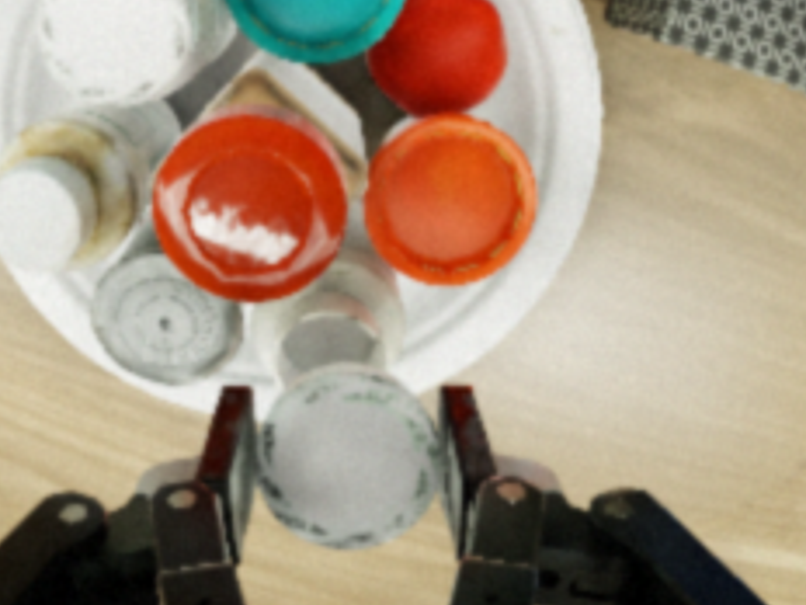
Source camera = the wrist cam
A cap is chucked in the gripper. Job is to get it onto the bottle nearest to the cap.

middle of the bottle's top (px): [328, 364]
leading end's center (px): [346, 443]
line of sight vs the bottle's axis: 29°
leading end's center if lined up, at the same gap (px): [328, 444]
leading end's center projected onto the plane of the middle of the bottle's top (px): [343, 363]
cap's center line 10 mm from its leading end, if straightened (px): [347, 469]
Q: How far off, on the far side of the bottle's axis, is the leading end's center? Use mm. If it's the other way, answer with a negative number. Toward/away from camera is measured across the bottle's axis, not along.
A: -0.3
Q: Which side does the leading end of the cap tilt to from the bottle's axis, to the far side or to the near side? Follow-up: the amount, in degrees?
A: far side, 20°
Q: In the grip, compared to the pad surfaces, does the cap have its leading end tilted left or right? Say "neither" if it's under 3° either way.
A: neither
